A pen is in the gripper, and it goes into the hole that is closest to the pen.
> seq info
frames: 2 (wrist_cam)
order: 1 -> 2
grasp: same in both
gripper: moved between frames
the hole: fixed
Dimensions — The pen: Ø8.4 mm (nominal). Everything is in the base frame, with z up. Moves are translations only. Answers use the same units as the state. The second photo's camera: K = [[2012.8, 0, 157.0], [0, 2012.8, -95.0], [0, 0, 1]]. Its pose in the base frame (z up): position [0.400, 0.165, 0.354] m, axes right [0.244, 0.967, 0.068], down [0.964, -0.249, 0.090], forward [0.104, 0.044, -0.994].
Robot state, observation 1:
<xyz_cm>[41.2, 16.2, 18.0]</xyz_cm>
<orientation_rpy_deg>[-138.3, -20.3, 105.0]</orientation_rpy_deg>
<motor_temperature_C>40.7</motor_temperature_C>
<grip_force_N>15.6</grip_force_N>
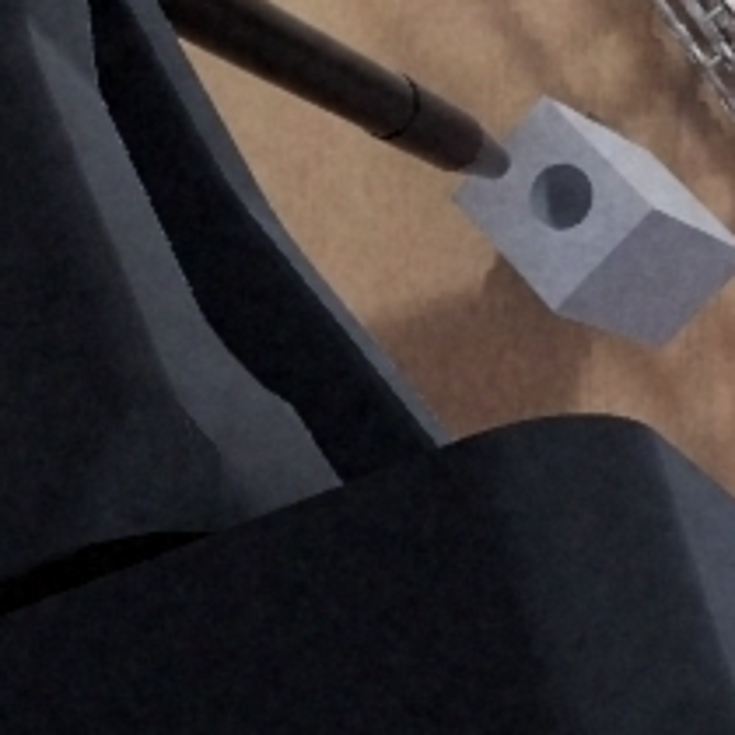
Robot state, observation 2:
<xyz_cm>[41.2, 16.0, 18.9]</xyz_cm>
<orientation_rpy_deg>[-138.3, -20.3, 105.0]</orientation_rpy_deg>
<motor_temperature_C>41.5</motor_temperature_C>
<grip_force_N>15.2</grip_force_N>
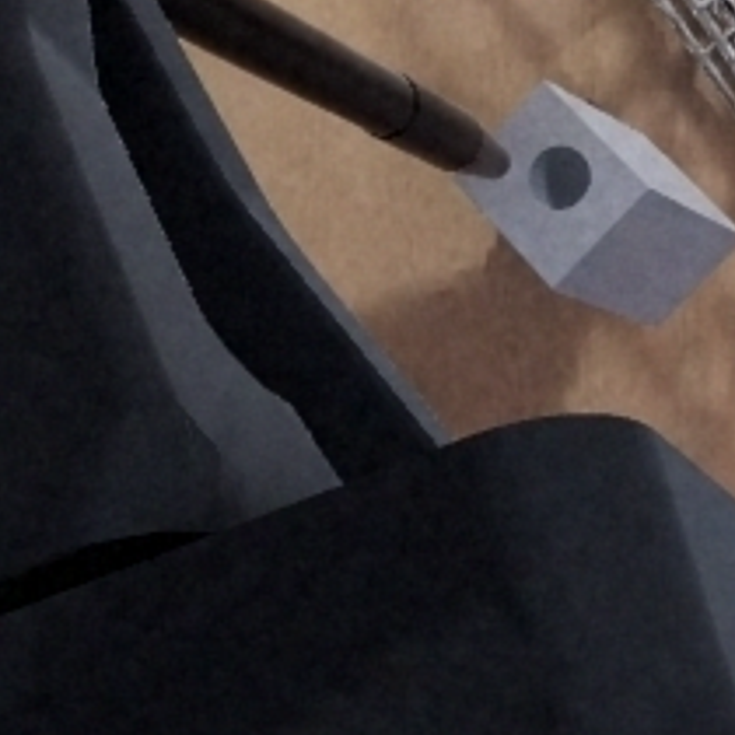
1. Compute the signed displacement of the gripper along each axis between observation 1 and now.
[0.0, -0.2, 0.9]

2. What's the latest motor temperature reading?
41.5 C

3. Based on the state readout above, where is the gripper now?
[41.2, 16.0, 18.9]
